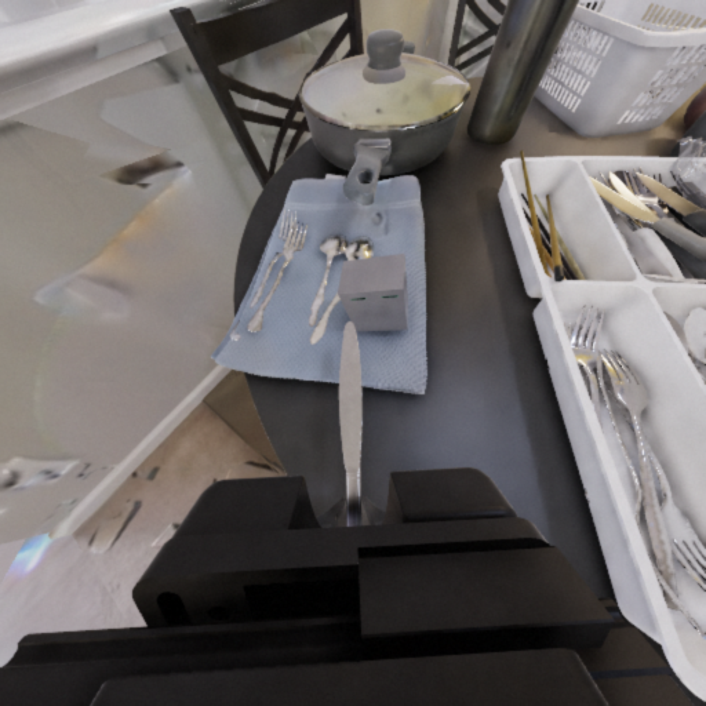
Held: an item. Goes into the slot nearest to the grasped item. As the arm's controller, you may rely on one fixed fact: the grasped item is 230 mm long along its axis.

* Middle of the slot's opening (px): (358, 299)
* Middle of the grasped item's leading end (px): (349, 321)
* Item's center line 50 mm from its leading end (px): (351, 377)
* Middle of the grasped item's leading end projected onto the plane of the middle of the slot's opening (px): (352, 303)
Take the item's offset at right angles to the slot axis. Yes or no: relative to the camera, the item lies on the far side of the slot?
Yes
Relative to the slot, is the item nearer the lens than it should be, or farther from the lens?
Farther
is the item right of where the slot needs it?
no
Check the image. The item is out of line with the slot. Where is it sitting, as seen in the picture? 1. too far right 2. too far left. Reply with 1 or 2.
2
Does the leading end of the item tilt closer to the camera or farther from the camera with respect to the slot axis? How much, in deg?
0°
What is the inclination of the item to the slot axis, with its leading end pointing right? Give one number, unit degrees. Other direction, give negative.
-9
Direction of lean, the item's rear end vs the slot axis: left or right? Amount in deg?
Right, 9°
